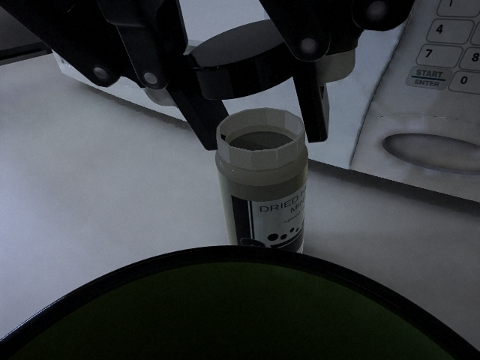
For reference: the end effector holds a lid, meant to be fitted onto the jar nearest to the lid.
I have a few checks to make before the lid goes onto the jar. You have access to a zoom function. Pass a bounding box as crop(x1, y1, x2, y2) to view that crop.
crop(140, 0, 350, 210)
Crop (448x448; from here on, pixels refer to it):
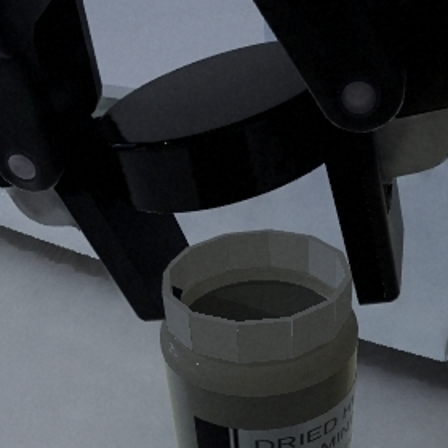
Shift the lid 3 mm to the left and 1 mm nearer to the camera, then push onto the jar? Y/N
No. That move goes the wrong way. Swing the lid's top 11.6° to the right, pivoting on its leading end. Shift the lid 3 mm to the right and 1 mm nearer to the camera. Then guide it straight on.
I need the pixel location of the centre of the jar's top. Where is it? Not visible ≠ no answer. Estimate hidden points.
(255, 272)
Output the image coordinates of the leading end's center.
(232, 152)
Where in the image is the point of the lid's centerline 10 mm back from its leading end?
(217, 97)
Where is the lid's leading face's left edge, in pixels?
(118, 184)
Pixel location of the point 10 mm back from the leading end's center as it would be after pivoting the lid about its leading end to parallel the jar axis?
(228, 94)
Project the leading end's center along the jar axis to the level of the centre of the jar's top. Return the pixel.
(240, 269)
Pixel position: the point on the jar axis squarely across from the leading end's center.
(249, 153)
